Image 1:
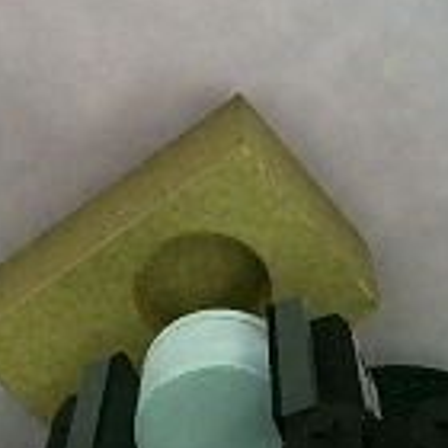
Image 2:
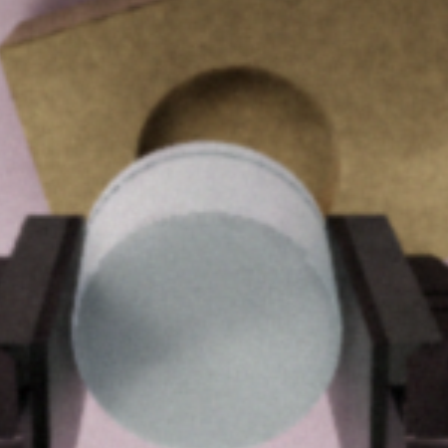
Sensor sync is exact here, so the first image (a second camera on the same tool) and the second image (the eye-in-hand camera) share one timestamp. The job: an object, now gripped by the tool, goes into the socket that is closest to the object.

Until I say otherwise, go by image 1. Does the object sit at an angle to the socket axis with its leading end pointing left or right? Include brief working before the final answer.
Leading end at (221, 379)
10 mm back along its center line: (219, 407)
If it were straight, that would be at (221, 413)
The difference has a component of 2.7 px left
At about 5.55 px/mm, that's 2.7 / 5.55 = 0.5 mm
Its tail end leans asin(0.5 / 10) = 3° that way, so its leading end points right
=> Right

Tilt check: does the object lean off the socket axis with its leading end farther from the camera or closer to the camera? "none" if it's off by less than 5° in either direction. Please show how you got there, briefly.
If it were straight, the object would be seen about 37° from end-on
It's seen about 30° from end-on
Its tail end leans 37 - 30 = 7° closer to the camera, so its leading end points farther from the camera
=> Farther

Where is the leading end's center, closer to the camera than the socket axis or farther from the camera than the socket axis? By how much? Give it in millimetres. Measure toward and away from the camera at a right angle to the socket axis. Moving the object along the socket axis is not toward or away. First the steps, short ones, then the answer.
Image 1: leading end at (221, 379), socket at (202, 291)
Image 2: leading end at (205, 257), socket at (237, 168)
Let g be the gap along the axis, d the offset away from image 1's camera, and s the offset to the right in image 1
s ≈ 3.9 mm
In image 1 it looks 16.4 mm out along the axis: 0.54 g + 0.84 d - 0.01 s = 16.4
In image 2 it looks 10.1 mm out along the axis: 0.26 g - 0.86 d - 0.44 s = 10.1
Solving: g = 35.2 mm, d = -3.1 mm
=> Closer, 3.1 mm

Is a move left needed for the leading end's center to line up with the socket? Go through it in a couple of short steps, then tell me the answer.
Leading end at (221, 379), socket at (202, 291)
Gap along the axis ≈ 35.3 mm
Pushed straight in, it lands at (220, 279)
Its miss has a component of 18.1 px right
Scale that way ≈ 4.64 px/mm
Offset = 18.1 / 4.64 = 3.9 mm
=> Yes
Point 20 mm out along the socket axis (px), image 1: (201, 346)
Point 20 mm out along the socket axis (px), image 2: (241, 207)
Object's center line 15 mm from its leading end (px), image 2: (206, 319)
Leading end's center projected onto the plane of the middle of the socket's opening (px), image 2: (204, 179)
